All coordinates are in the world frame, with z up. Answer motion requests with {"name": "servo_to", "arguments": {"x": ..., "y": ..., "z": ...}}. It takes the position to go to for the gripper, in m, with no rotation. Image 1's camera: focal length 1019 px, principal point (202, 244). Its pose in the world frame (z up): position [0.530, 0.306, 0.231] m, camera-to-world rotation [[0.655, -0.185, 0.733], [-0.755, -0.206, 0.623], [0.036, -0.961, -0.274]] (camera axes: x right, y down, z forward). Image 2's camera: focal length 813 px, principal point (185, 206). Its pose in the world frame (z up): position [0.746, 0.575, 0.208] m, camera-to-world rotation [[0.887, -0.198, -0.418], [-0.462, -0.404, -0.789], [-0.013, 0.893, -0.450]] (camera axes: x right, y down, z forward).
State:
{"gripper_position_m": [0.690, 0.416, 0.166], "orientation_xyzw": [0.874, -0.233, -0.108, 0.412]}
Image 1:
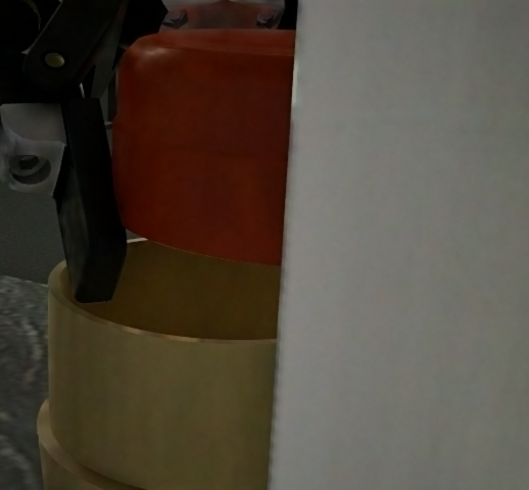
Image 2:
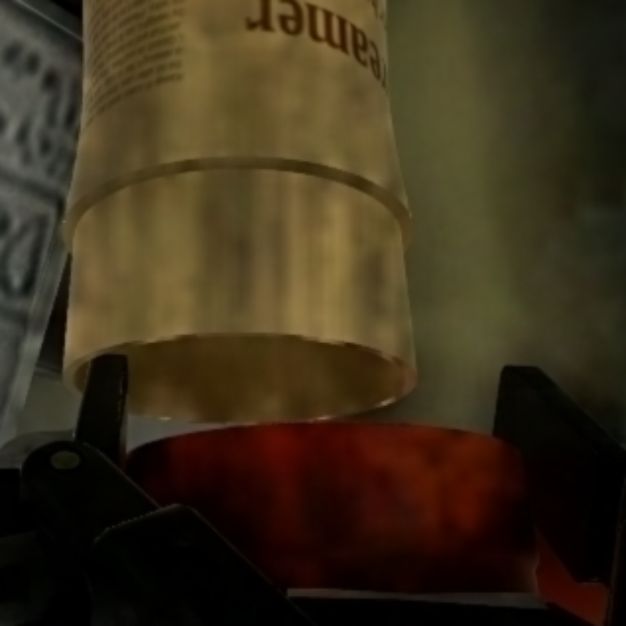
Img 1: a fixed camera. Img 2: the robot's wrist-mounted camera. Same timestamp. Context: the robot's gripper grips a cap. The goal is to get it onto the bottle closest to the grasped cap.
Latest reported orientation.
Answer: [0.874, -0.233, -0.108, 0.412]
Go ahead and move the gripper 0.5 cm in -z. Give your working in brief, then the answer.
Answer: Now at [0.690, 0.416, 0.166]
Move by [0.000, 0.000, -0.005]
x: 0.690 + 0.000 = 0.690
y: 0.416 + 0.000 = 0.416
z: 0.166 - 0.005 = 0.161
So: {"name": "servo_to", "arguments": {"x": 0.690, "y": 0.416, "z": 0.161}}
